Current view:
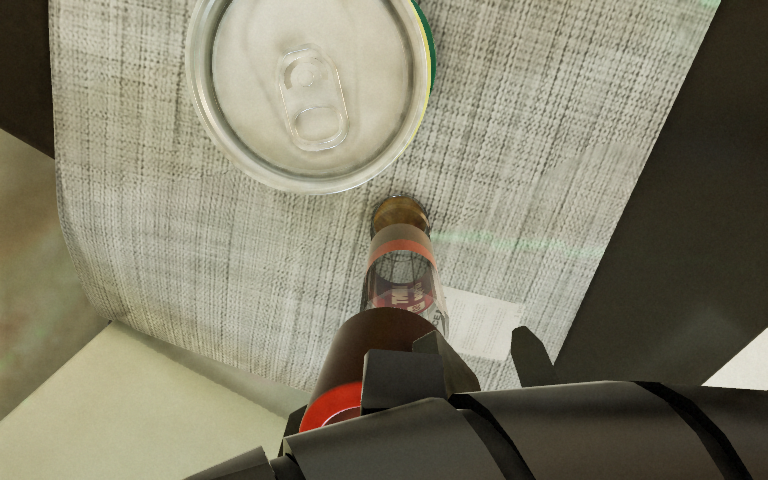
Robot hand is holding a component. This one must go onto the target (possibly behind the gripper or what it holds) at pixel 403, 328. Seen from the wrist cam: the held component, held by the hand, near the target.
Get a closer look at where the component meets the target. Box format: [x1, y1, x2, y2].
[290, 200, 530, 440]
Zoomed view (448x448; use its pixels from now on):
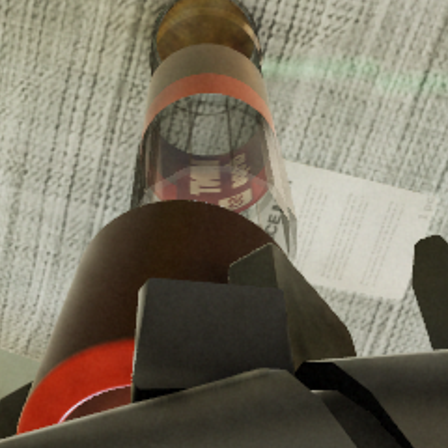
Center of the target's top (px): (212, 240)
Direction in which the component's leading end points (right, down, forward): [0.12, -0.30, 0.95]
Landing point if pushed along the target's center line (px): (187, 236)

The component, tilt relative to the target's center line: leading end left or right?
Right

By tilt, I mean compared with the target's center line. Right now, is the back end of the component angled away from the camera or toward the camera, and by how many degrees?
Toward the camera, 3.3 degrees

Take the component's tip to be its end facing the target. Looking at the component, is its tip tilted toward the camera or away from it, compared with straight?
away

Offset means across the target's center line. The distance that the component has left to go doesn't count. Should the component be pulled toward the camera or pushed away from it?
pushed
